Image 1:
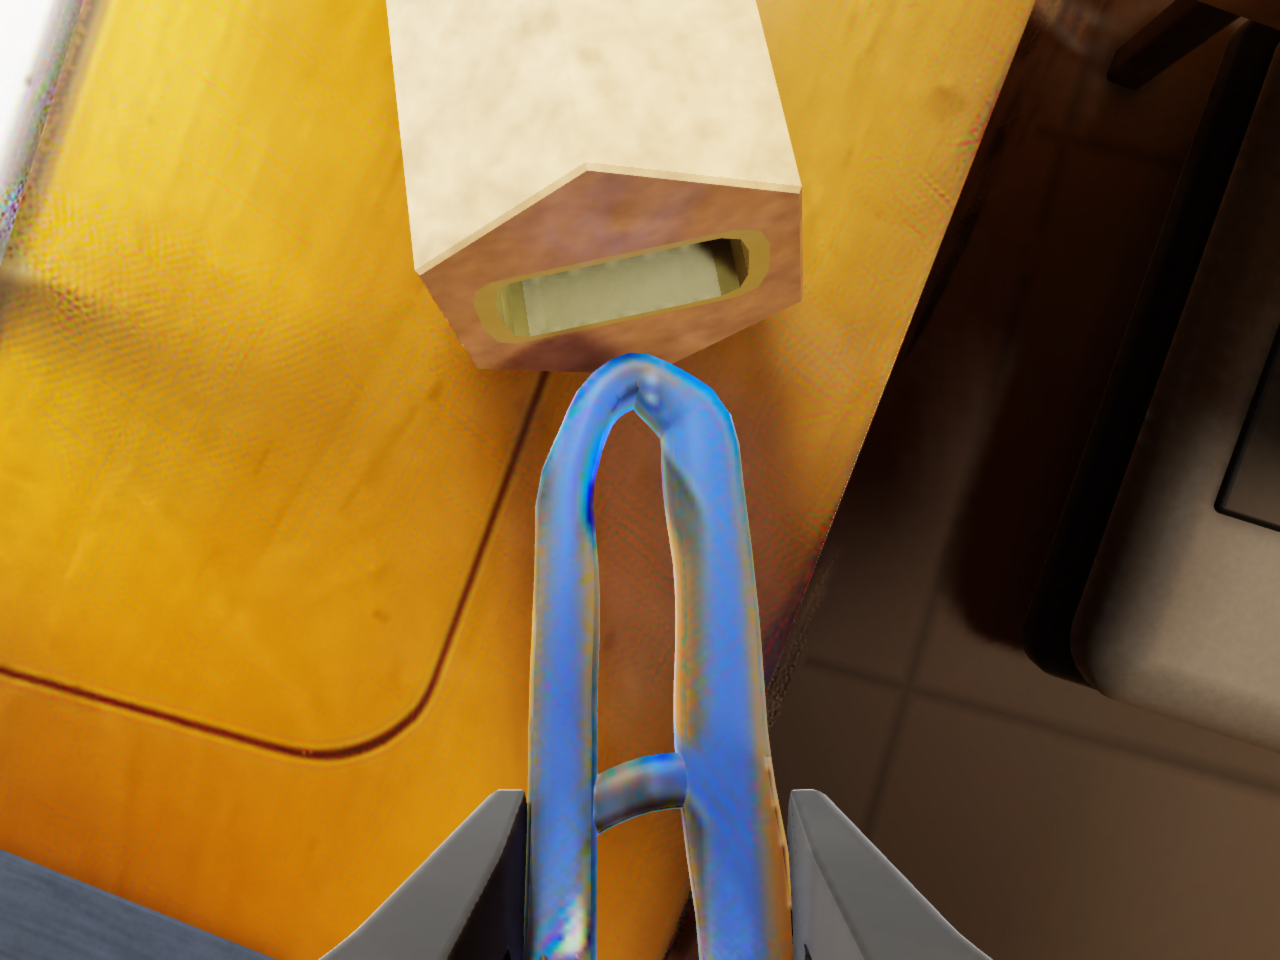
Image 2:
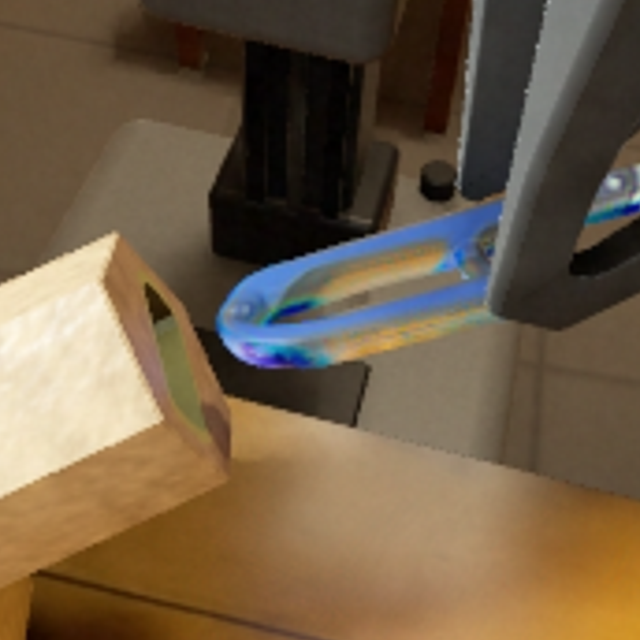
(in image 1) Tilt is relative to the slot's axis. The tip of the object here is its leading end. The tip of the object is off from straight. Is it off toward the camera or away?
toward
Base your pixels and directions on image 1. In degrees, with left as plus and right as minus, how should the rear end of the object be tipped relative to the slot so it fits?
-8°
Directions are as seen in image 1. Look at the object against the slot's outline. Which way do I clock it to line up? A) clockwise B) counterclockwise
B
